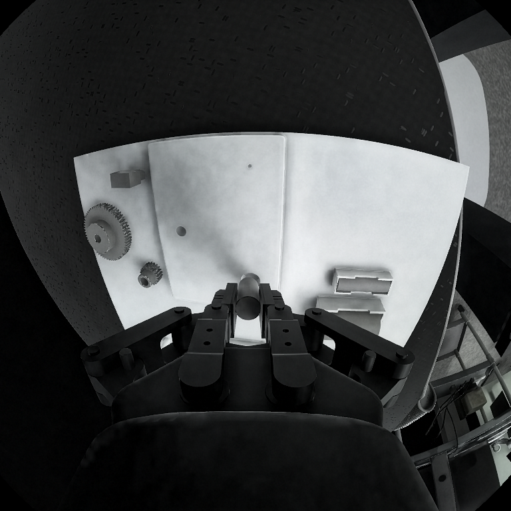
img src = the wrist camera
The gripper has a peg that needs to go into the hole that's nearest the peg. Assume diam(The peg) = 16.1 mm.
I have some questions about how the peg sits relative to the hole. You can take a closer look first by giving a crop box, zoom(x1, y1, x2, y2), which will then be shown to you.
zoom(200, 240, 310, 350)
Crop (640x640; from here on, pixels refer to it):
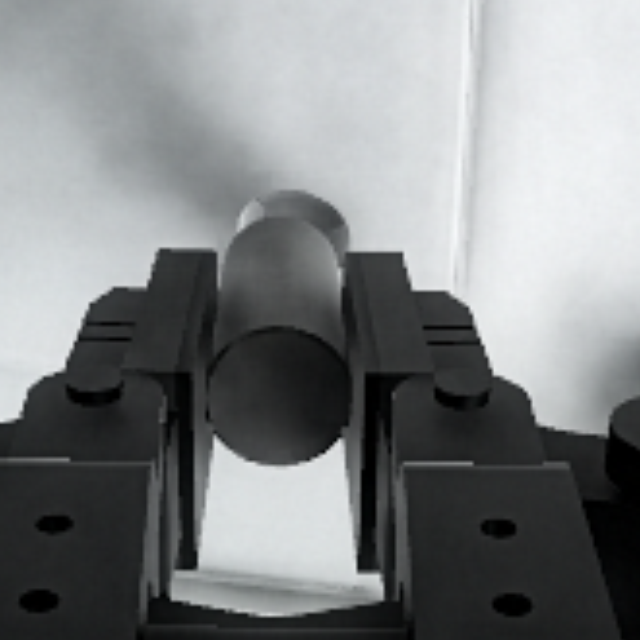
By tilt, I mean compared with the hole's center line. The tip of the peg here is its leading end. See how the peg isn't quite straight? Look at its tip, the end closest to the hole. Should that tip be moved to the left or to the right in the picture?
Right
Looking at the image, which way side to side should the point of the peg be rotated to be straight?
Right
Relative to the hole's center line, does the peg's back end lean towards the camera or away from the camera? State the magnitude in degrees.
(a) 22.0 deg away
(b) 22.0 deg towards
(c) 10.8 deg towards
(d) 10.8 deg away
b
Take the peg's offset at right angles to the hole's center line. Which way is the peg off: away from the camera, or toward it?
toward
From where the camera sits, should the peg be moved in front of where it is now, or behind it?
behind
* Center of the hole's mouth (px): [293, 238]
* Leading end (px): [280, 270]
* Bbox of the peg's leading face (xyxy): [222, 215, 337, 324]
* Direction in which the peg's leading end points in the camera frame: [-0.03, -0.15, 0.99]
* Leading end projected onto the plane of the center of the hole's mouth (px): [293, 223]
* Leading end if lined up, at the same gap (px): [280, 286]
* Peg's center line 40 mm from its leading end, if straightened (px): [223, 469]
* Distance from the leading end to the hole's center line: 3 mm
